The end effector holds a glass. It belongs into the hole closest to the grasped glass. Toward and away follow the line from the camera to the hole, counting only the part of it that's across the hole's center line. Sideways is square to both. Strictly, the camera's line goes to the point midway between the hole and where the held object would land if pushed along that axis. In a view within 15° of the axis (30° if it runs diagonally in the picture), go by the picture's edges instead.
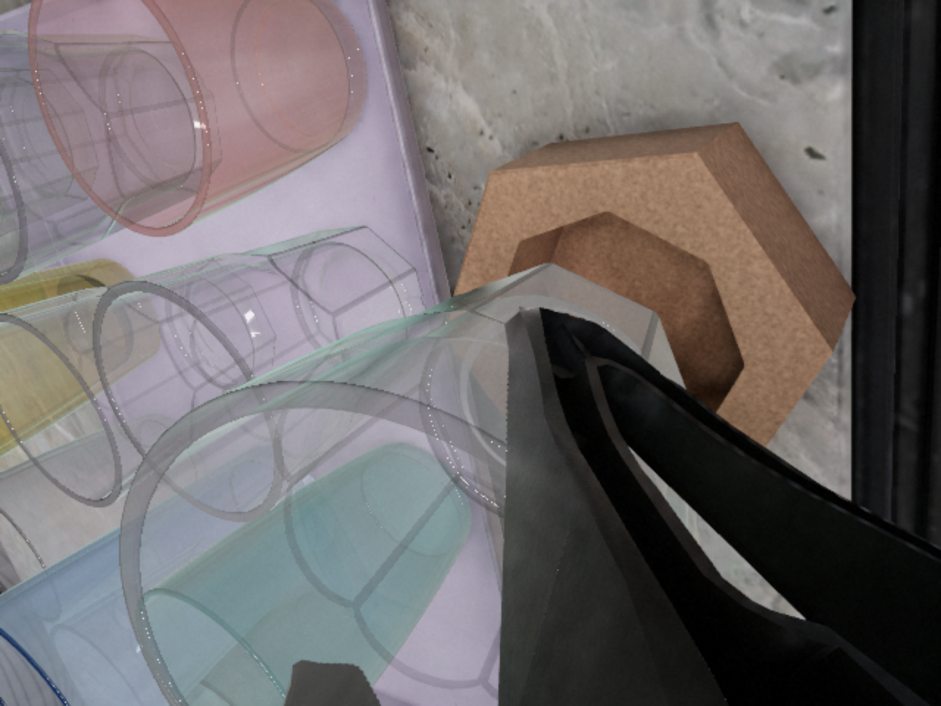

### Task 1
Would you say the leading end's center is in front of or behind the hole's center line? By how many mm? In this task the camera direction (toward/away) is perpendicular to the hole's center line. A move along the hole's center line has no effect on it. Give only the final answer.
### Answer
in front, 3.5 mm

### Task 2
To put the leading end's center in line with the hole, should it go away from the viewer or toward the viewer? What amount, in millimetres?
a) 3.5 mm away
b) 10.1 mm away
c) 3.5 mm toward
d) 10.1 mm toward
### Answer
a

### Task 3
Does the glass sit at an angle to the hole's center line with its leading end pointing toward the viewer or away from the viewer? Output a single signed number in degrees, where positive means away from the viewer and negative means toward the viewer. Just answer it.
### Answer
12

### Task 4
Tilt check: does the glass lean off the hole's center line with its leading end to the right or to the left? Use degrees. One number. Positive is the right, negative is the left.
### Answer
-5

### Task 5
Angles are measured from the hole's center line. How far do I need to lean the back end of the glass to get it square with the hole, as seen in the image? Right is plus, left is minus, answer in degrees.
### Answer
-5°
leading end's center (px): (550, 398)
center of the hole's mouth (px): (607, 341)
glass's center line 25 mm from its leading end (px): (519, 447)
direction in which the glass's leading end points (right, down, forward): [0.35, -0.35, 0.87]
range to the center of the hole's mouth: 21.2 cm
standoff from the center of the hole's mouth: 38.7 mm
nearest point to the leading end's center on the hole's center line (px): (543, 407)
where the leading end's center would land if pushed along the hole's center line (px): (614, 333)
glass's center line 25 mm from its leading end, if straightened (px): (497, 453)
